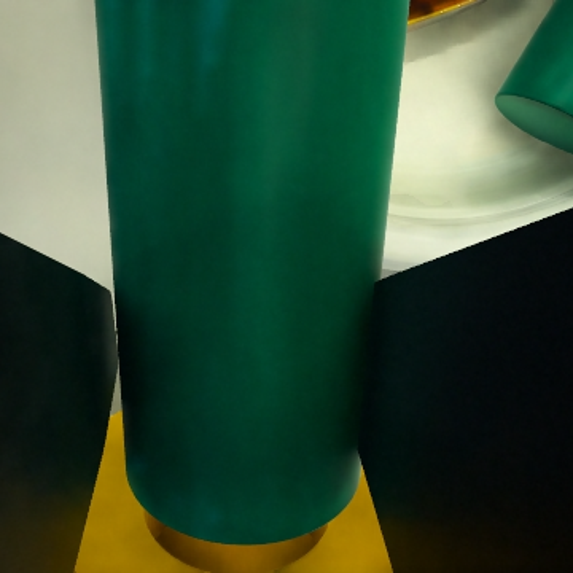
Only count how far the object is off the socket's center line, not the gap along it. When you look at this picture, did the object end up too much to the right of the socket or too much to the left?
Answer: right
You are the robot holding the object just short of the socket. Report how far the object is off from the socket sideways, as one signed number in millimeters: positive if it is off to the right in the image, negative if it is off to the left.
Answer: +0.8 mm
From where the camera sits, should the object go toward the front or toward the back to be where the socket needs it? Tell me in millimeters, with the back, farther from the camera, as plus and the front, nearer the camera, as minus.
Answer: +20.9 mm
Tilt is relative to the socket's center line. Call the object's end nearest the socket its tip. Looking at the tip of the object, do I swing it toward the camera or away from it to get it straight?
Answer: Away
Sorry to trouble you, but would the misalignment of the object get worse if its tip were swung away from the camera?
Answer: No
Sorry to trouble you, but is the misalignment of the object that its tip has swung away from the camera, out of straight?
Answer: No
